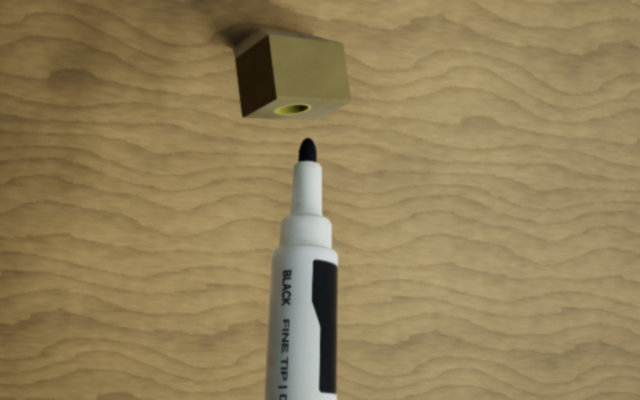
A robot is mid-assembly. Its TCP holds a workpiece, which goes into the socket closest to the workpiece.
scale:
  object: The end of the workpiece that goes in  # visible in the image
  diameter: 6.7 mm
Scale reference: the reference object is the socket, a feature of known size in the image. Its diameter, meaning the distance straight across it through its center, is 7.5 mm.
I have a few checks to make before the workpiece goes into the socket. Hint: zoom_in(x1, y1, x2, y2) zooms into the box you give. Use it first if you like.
zoom_in(210, 50, 420, 260)
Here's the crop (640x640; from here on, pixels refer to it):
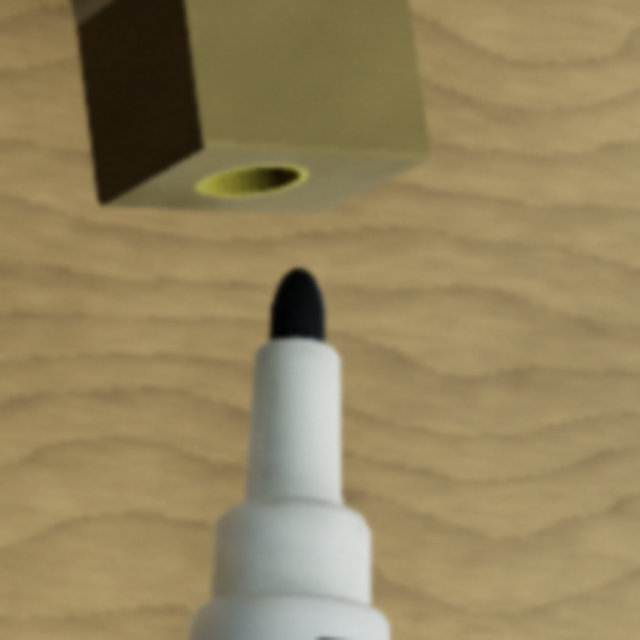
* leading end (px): x=299, y=269
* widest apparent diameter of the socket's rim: 97 px
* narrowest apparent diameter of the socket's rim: 25 px
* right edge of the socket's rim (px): x=300, y=175
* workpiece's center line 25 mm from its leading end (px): x=290, y=582
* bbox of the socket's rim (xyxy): [204, 167, 300, 194]
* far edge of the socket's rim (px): x=254, y=193
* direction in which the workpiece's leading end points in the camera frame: [0.02, -0.94, 0.34]
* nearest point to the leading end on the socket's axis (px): x=264, y=272
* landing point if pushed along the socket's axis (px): x=287, y=178
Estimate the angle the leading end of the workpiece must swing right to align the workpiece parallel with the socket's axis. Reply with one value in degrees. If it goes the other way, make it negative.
-9
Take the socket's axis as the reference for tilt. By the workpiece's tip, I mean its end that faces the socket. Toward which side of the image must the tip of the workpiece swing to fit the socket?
Left
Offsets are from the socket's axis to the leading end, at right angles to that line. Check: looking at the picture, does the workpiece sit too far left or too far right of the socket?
Too far right
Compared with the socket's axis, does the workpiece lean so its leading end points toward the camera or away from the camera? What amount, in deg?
away, 13°
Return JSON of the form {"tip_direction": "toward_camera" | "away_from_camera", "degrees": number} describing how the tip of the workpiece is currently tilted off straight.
{"tip_direction": "away_from_camera", "degrees": 13}
